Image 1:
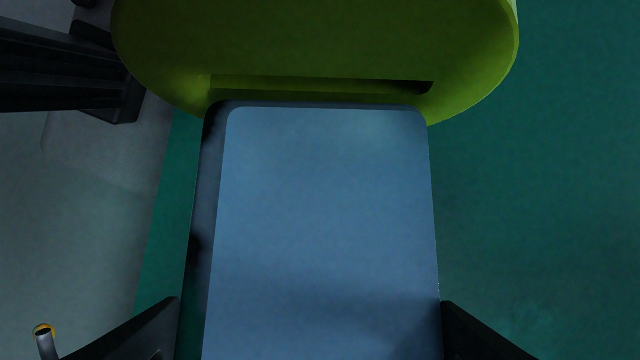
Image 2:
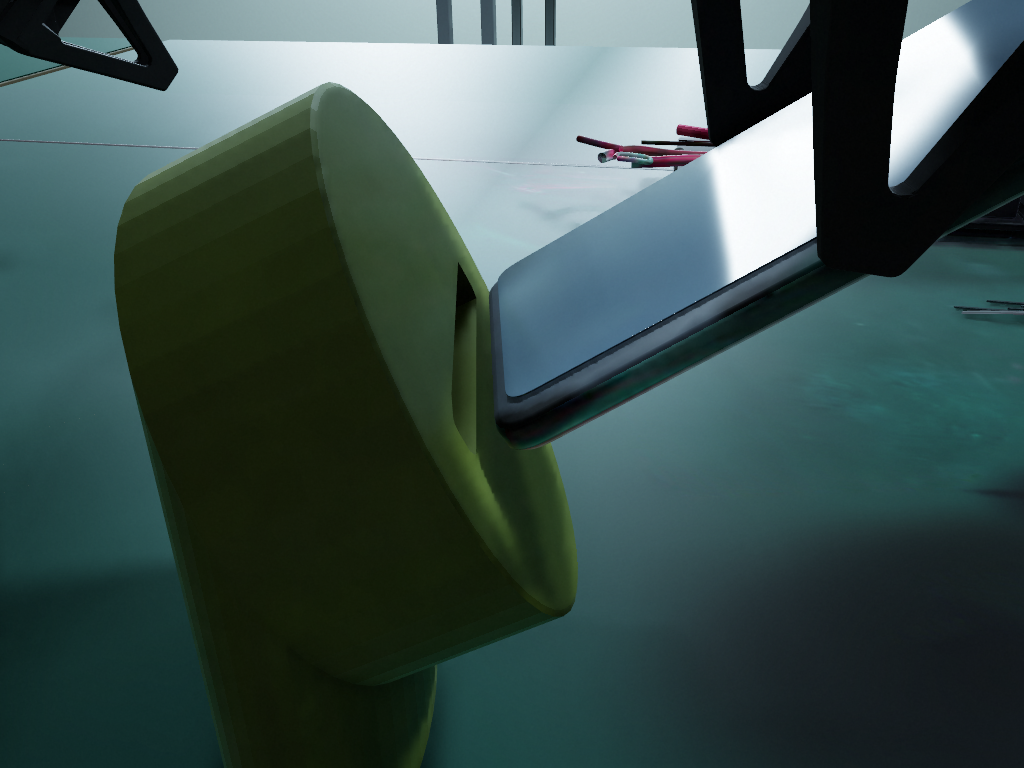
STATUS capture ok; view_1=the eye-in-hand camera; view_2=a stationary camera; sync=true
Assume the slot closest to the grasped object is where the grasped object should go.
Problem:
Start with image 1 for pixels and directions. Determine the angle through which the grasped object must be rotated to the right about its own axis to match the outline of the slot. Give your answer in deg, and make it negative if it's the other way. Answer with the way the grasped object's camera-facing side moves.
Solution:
0
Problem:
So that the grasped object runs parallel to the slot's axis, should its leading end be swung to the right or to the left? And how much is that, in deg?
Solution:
0 deg
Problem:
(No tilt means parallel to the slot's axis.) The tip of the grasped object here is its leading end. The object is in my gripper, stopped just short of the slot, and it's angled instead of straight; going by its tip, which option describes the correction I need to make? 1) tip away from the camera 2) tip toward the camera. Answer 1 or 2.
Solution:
2
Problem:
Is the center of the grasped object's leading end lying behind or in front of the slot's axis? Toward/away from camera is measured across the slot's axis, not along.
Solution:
Behind
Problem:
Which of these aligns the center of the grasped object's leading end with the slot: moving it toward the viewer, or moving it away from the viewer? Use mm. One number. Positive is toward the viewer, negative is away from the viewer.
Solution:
6.6
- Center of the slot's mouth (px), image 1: (315, 84)
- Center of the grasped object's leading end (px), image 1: (315, 104)
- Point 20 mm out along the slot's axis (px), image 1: (313, 139)
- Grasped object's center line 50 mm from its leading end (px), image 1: (311, 244)
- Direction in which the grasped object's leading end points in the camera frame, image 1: [0.02, -0.95, 0.31]
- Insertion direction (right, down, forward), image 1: [0.03, -0.98, 0.22]
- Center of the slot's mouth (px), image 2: (465, 345)
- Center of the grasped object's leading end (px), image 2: (495, 361)
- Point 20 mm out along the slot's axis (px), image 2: (547, 308)
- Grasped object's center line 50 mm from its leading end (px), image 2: (695, 250)
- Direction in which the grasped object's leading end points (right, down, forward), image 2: [-0.86, 0.47, 0.21]
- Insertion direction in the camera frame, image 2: [-0.90, 0.39, 0.18]
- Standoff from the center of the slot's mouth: 4.3 mm
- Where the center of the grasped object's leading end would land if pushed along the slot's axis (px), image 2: (478, 368)
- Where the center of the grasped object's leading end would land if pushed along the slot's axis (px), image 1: (315, 93)
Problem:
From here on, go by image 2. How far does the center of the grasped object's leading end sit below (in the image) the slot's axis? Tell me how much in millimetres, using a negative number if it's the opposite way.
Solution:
6.0
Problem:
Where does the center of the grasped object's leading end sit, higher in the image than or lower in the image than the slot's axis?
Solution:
Lower
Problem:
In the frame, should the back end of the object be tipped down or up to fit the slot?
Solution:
down
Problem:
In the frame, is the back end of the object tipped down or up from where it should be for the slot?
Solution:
up
